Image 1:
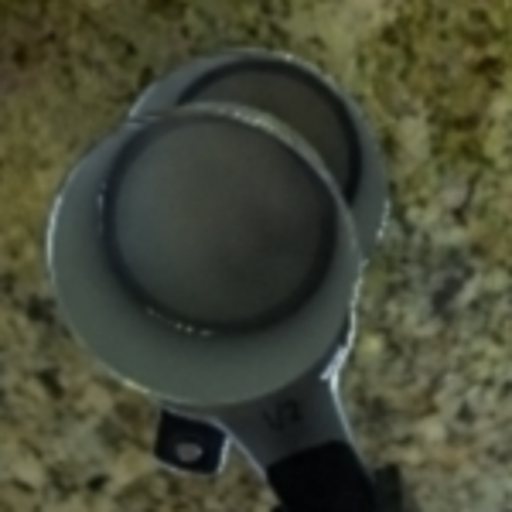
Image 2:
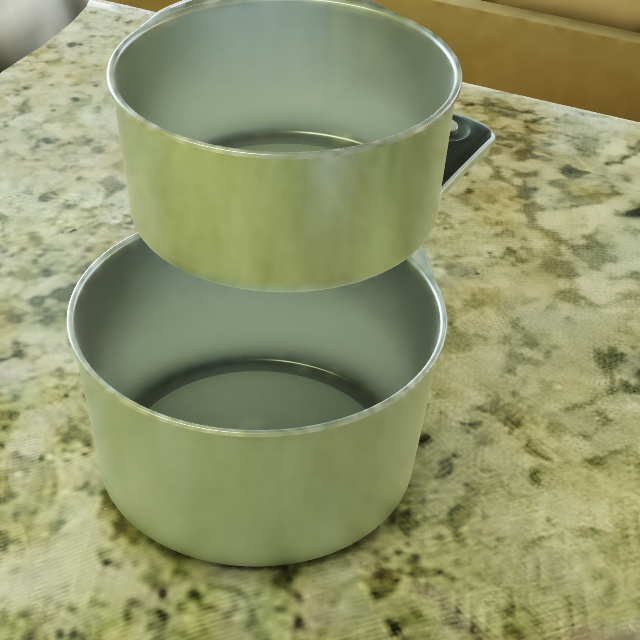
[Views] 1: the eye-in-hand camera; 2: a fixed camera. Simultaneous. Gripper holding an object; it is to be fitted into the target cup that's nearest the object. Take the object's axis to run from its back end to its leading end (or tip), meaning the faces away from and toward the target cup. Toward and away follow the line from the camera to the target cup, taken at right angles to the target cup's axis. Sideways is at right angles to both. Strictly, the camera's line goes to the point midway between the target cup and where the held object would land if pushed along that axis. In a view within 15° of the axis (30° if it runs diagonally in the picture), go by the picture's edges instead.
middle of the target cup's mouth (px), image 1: [245, 192]
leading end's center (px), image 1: [216, 224]
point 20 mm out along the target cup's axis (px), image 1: [237, 210]
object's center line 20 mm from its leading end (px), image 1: [205, 248]
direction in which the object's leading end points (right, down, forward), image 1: [0.02, -0.27, 0.96]
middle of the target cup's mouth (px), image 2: [258, 308]
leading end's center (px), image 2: [284, 209]
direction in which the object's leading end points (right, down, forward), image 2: [-0.02, 0.81, 0.59]
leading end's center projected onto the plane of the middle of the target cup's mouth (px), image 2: [282, 307]
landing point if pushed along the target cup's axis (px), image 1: [228, 199]
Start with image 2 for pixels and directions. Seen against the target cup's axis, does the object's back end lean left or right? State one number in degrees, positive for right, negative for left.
-1
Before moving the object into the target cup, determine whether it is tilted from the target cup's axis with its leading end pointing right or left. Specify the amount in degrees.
1 degree right
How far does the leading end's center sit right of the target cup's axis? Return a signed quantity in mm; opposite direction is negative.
5.6
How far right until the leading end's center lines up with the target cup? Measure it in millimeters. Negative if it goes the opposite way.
-5.6
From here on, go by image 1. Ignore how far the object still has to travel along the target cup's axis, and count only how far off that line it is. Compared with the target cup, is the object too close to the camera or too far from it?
Too far
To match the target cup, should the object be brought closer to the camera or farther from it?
Closer
